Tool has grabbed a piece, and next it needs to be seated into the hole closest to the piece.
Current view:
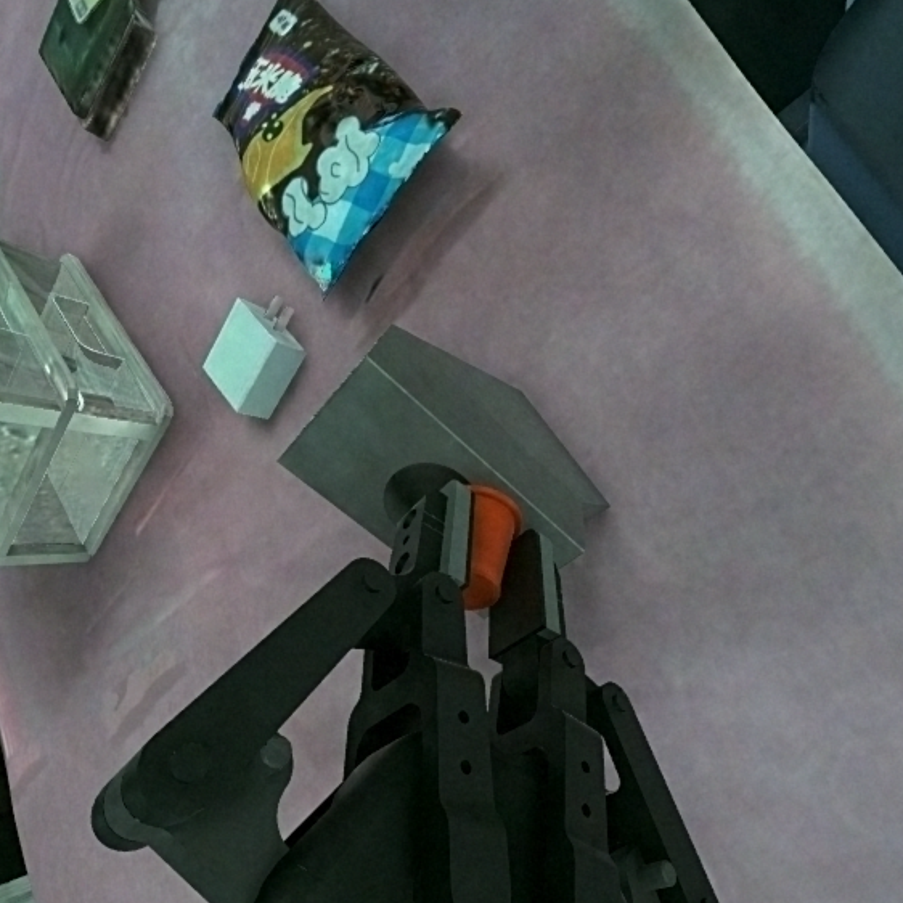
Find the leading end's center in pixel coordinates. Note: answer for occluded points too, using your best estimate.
(474, 517)
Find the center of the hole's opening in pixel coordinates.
(431, 505)
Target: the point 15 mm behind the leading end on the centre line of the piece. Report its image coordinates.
(469, 554)
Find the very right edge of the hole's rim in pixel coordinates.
(478, 518)
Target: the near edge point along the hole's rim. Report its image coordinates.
(441, 464)
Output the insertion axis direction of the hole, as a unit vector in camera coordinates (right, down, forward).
[0.12, -0.58, 0.80]
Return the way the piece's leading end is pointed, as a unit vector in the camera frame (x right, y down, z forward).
[0.11, -0.76, 0.64]
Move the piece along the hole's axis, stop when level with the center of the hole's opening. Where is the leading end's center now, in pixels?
(476, 507)
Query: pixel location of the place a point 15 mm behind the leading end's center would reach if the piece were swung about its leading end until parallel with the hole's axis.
(468, 545)
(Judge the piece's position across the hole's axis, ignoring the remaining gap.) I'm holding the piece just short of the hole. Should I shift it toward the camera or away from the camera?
I should shift it away from the camera.
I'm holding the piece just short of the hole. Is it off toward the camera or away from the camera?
It's off toward the camera.
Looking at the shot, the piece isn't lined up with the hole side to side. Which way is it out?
Right
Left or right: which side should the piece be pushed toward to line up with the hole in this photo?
left
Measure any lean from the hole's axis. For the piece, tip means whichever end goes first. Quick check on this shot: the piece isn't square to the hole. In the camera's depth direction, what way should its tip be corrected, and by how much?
Away from the camera, 13°
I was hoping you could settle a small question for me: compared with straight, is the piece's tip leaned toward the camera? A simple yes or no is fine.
Yes
